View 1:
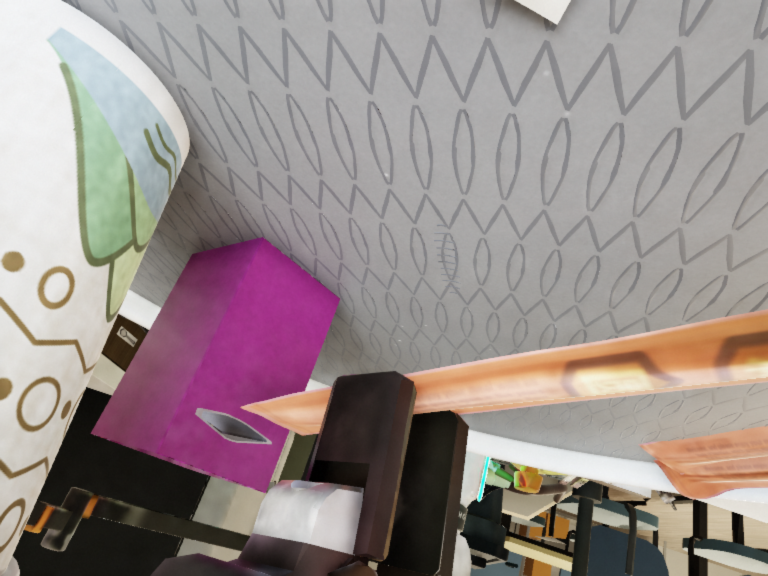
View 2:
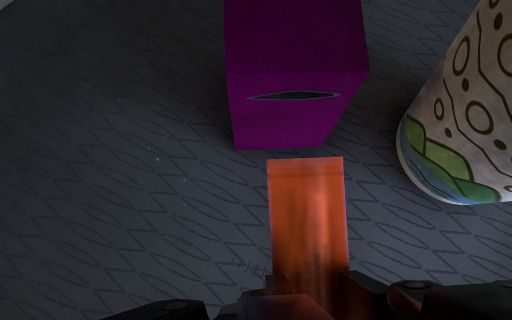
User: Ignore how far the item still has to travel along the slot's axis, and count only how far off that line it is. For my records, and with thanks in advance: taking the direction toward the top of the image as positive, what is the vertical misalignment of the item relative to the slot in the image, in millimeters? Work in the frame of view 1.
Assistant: +5 mm

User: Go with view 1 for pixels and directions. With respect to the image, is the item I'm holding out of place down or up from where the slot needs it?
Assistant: up

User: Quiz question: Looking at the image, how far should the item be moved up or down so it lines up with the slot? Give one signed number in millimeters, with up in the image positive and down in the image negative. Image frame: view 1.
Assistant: -5 mm

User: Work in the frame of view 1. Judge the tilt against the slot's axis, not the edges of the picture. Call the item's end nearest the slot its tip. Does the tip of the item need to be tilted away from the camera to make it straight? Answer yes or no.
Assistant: yes

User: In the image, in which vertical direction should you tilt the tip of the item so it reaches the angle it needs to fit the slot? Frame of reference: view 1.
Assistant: Up

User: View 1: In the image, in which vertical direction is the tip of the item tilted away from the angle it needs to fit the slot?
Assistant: Down

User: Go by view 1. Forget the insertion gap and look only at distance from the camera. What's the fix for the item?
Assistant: Move it away from the camera.

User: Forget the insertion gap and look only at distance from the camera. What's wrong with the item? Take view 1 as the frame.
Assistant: Too close to the camera.

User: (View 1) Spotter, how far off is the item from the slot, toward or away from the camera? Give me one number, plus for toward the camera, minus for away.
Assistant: +2 mm
